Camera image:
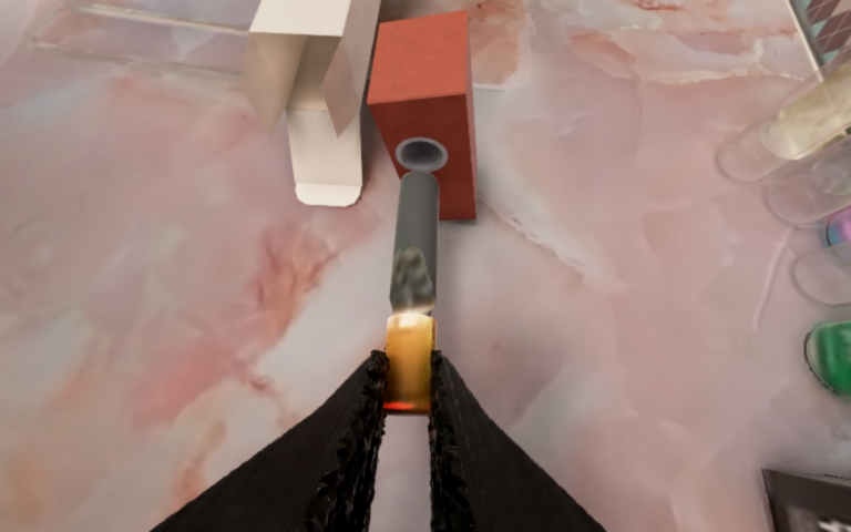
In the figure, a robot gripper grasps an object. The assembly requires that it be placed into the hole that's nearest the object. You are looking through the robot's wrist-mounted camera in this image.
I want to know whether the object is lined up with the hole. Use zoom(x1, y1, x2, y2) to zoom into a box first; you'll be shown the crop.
zoom(320, 110, 540, 330)
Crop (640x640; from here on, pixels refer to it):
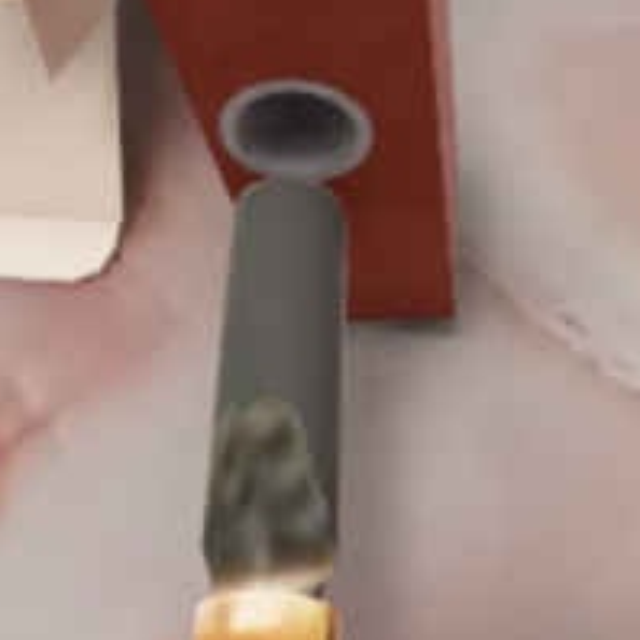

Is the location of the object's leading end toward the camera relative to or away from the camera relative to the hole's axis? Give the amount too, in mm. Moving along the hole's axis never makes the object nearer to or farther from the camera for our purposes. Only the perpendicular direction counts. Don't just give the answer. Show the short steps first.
Leading end at (289, 215), hole at (295, 134)
Gap along the axis ≈ 11.1 mm
Pushed straight in, it lands at (294, 150)
Its miss has a component of 16.2 px away from the camera
Scale that way ≈ 4.51 px/mm
Offset = 16.2 / 4.51 = 3.6 mm
=> 3.6 mm away

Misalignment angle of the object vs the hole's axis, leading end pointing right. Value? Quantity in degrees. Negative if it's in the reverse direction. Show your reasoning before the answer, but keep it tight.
Leading end at (289, 215)
50 mm back along its center line: (270, 541)
If it were straight, that would be at (261, 556)
The difference has a component of 7.4 px right
At about 8.3 px/mm, that's 7.4 / 8.3 = 0.9 mm
Its rear end leans asin(0.9 / 50) = 1° that way, so its leading end points left
=> -1

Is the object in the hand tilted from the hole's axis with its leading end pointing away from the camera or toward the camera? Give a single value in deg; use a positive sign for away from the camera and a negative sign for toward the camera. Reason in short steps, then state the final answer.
Leading end at (289, 215)
50 mm back along its center line: (270, 541)
If it were straight, that would be at (261, 556)
The difference has a component of 12.7 px toward the camera
At about 2.12 px/mm, that's 12.7 / 2.12 = 6.0 mm
Its rear end leans asin(6.0 / 50) = 7° that way, so its leading end points away from the camera
=> 7

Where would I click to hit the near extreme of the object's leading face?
(292, 174)

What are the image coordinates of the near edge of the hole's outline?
(299, 91)
